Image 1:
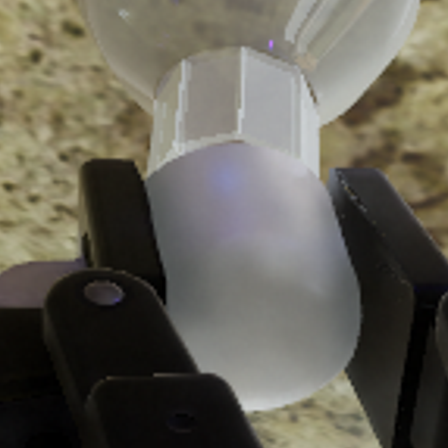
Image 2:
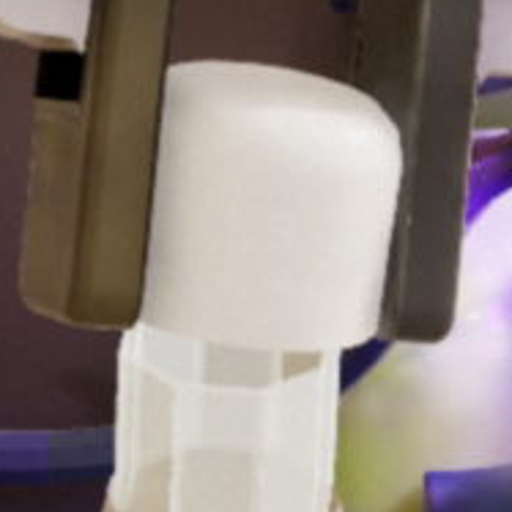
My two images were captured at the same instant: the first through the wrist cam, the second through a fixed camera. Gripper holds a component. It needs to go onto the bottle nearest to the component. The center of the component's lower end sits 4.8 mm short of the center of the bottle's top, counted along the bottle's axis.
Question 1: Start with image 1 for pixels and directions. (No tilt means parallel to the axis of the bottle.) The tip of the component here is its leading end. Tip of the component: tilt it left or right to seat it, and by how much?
Right by 11°
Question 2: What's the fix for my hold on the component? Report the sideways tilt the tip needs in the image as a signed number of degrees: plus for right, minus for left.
11°
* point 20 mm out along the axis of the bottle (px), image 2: (236, 164)
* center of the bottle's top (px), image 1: (231, 194)
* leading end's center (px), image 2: (235, 307)
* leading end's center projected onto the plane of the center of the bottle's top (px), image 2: (233, 350)
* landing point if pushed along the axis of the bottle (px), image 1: (228, 203)
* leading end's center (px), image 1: (226, 229)
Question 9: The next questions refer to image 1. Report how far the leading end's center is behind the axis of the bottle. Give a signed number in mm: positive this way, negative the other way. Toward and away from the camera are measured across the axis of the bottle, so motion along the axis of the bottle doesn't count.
2
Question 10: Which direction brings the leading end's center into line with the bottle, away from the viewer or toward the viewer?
toward
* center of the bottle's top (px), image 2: (230, 341)
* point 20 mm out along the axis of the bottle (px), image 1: (224, 306)
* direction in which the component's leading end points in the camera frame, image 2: [-0.17, 0.96, 0.24]
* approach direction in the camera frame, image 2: [-0.05, 0.90, 0.44]
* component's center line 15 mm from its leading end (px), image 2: (259, 165)
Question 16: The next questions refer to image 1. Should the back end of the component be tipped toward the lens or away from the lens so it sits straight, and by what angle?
Away from the lens, 9°
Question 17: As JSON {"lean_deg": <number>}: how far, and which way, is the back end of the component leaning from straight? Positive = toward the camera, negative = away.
{"lean_deg": 9}
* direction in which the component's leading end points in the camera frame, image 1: [0.01, -0.52, 0.85]
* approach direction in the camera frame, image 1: [0.18, -0.64, 0.74]
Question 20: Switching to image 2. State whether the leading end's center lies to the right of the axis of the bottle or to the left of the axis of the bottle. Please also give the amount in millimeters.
0 mm
